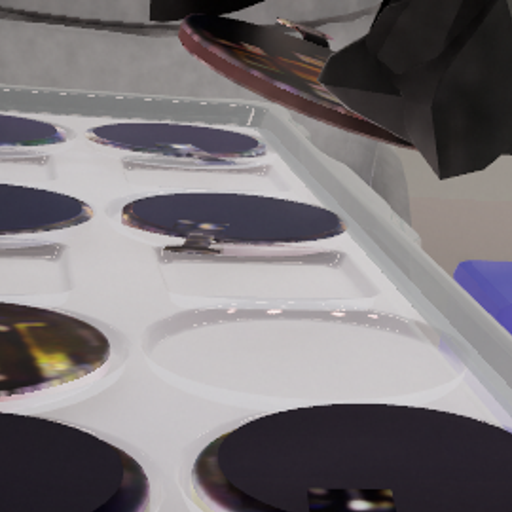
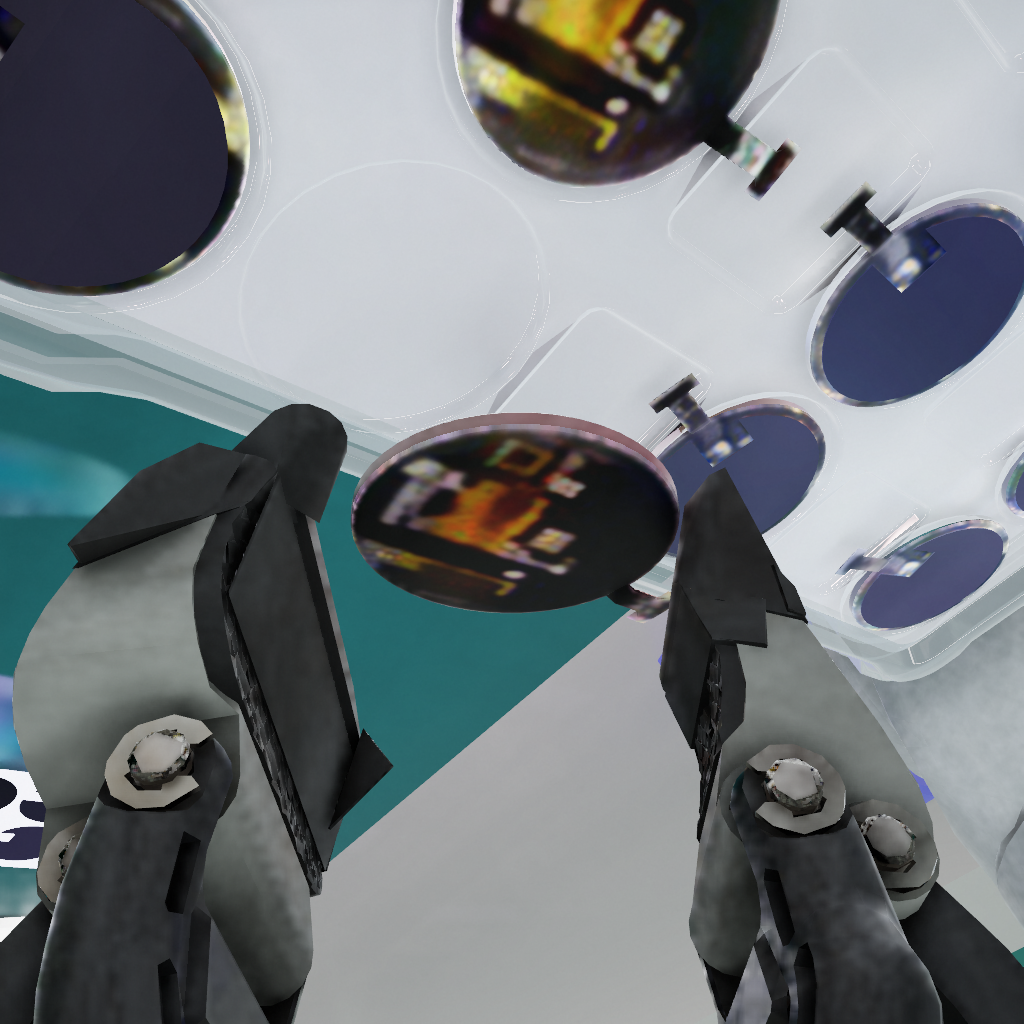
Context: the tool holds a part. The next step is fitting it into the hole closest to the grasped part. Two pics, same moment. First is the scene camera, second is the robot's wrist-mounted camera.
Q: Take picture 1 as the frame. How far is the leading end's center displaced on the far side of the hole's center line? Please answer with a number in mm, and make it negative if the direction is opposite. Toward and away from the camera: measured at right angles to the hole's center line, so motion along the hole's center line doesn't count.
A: +13.8
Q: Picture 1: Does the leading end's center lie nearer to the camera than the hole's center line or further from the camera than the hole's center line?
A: further
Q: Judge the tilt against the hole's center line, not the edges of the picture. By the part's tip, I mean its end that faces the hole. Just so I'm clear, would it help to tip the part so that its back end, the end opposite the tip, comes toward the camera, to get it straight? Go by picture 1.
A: No
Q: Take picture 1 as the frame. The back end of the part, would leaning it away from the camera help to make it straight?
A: Yes
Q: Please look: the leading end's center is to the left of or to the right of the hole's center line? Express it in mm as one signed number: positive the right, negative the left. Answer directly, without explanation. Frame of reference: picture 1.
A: +0.4
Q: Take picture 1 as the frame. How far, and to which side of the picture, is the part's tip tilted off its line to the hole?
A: 16° to the left
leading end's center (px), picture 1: [324, 92]
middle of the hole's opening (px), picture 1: [309, 345]
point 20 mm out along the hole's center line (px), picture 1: [315, 218]
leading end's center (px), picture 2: [514, 516]
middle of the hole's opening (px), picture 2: [400, 313]
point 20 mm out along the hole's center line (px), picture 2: [427, 392]
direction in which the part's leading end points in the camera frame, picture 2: [-0.02, -0.82, 0.58]
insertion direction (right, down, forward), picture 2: [-0.27, -0.71, 0.65]
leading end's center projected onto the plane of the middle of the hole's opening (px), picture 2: [454, 360]
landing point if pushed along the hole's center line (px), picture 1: [313, 320]
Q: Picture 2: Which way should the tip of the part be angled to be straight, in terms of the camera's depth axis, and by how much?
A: Away from the camera, 4°
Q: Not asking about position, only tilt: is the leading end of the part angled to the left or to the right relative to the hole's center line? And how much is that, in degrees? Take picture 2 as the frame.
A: right, 16°
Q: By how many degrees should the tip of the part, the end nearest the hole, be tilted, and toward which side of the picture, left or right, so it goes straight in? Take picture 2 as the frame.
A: 16° to the left
